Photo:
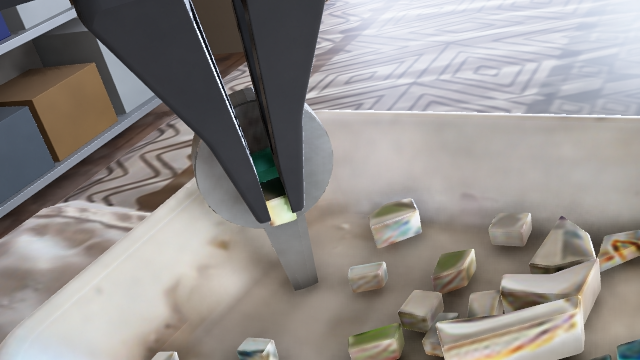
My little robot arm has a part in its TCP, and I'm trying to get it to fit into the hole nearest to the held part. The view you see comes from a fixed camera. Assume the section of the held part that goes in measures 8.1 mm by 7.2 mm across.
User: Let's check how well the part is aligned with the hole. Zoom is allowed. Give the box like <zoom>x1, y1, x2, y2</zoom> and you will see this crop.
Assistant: <zoom>220, 130, 320, 230</zoom>
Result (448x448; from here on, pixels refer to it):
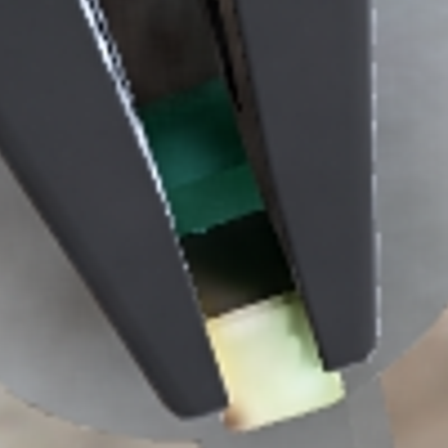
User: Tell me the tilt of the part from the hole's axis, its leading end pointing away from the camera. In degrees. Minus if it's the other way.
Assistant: -1
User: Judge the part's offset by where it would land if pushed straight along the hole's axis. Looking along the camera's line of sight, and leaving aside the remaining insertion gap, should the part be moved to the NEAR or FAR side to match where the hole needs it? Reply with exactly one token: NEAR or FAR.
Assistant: NEAR
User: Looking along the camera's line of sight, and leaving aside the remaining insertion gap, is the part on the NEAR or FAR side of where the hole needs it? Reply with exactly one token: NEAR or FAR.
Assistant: FAR
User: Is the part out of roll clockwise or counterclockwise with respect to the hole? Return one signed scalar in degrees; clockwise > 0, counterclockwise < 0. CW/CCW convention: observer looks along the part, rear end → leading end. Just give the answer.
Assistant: 0
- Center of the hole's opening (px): [204, 163]
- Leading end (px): [238, 274]
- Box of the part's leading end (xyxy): [171, 202, 305, 345]
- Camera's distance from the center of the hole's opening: 21.7 cm
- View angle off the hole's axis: 24°
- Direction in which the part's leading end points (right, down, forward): [-0.21, -0.41, 0.89]
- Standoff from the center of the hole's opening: 8.7 mm
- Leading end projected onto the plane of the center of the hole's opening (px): [216, 219]
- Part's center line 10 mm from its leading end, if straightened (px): [267, 342]
